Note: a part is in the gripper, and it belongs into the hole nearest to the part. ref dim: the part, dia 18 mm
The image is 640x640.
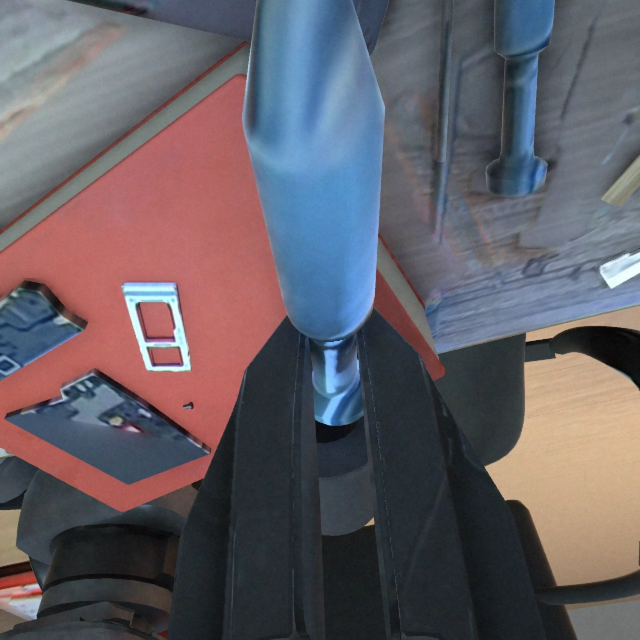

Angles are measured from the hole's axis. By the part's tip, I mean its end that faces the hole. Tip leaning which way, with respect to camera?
Away from the camera.
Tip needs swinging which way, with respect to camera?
Toward the camera.
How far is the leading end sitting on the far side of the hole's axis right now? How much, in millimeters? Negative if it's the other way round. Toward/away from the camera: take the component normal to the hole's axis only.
2
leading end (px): x=336, y=389
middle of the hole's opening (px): x=322, y=404
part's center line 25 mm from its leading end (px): x=334, y=340
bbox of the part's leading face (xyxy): [298, 355, 374, 426]
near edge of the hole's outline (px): x=326, y=443
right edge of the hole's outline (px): x=363, y=399
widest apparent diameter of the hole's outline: 81 px
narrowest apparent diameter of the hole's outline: 74 px
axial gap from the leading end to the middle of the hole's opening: 2 mm
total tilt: 5.6 degrees
